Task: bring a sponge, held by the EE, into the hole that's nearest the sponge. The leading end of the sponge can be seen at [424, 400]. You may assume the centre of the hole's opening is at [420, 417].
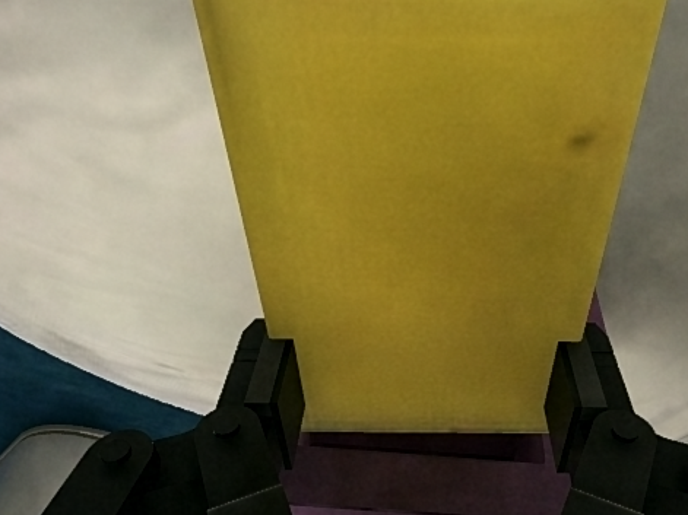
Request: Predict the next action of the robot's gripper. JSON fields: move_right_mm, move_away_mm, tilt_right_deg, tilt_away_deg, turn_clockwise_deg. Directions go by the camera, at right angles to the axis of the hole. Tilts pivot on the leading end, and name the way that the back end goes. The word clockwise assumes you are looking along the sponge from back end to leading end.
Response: {"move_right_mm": -0.3, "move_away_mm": 3.9, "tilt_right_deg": 5, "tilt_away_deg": -4, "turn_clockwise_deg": 2}
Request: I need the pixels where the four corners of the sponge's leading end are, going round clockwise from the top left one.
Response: [303, 368], [545, 369], [559, 434], [289, 433]
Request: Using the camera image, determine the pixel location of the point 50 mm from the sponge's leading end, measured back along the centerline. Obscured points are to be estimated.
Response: [426, 245]
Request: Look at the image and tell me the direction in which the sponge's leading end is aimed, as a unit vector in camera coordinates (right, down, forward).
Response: [-0.01, 0.74, 0.68]
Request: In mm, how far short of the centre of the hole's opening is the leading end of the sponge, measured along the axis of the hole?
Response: 13.4 mm
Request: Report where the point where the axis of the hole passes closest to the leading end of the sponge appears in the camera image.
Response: [425, 388]
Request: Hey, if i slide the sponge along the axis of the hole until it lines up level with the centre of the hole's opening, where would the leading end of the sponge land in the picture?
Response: [420, 428]
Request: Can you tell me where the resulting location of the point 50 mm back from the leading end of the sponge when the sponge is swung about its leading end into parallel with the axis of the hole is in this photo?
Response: [446, 255]
